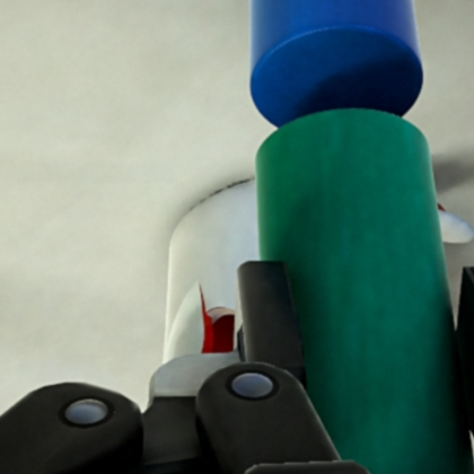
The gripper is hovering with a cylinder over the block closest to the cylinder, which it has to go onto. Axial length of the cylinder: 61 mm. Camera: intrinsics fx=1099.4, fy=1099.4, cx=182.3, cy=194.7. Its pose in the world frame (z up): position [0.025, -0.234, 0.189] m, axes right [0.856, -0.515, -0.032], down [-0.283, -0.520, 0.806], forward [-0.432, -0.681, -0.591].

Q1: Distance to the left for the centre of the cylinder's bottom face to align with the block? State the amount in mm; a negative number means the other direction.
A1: 0.0

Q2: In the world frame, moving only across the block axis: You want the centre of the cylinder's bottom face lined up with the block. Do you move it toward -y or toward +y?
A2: +y

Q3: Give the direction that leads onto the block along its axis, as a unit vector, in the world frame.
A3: [0.00, 0.00, -1.00]

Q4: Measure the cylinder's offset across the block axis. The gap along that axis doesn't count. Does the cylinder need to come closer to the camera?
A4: Yes.

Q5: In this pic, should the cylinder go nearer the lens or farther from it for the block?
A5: Nearer

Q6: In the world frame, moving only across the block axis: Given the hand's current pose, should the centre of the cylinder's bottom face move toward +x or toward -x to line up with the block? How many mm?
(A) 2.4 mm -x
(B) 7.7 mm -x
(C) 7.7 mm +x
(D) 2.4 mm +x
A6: D

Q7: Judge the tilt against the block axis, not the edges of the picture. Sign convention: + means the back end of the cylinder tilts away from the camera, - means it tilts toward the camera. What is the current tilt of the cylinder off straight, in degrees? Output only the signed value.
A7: +6

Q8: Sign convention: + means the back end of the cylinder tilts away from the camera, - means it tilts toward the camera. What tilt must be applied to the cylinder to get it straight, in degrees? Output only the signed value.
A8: -6

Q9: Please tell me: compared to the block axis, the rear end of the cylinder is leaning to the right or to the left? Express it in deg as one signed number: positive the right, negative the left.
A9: +1

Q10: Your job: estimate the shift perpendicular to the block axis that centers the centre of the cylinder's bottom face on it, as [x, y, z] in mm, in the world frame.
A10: [2.4, 6.0, 0.0]
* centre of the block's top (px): (336, 88)
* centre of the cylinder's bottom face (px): (340, 156)
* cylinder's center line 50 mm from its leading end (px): (367, 440)
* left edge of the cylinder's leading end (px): (254, 164)
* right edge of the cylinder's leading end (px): (428, 148)
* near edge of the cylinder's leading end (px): (337, 106)
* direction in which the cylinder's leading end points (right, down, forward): [-0.01, -0.86, 0.51]
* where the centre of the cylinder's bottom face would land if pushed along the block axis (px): (337, 113)
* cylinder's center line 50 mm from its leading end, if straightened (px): (359, 427)
